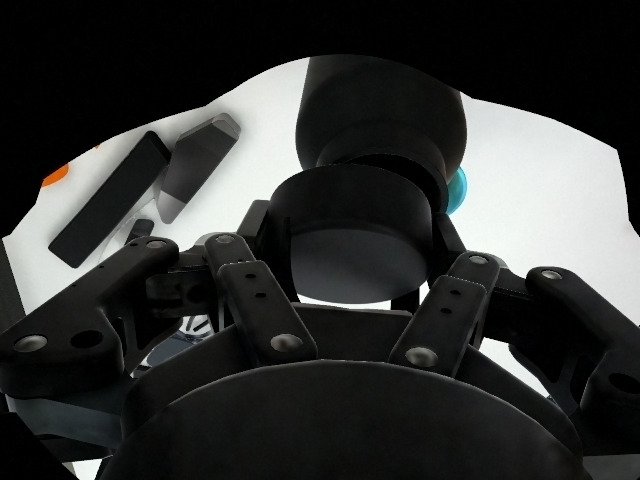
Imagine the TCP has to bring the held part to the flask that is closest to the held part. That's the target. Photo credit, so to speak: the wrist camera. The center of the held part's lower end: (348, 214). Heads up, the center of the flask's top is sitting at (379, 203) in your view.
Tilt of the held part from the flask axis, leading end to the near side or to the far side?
Near side
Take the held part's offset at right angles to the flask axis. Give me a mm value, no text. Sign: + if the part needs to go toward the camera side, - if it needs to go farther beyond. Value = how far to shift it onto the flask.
-1
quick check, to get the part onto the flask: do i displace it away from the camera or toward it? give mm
away from the camera, 1 mm
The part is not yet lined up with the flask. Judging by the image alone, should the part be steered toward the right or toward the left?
Toward the right
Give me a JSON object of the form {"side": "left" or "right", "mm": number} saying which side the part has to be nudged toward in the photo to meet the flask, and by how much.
{"side": "right", "mm": 11}
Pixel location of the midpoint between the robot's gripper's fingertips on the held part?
(347, 225)
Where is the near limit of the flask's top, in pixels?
(383, 146)
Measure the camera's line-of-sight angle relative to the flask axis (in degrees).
41
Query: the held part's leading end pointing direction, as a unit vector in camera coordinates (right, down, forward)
[0.07, -0.85, 0.52]
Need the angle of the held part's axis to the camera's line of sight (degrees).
56
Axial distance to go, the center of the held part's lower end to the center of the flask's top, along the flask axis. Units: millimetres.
8 mm
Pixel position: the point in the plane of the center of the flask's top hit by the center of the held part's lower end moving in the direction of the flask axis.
(349, 200)
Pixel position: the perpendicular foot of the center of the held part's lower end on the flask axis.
(379, 217)
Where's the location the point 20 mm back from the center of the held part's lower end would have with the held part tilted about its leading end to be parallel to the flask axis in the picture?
(346, 253)
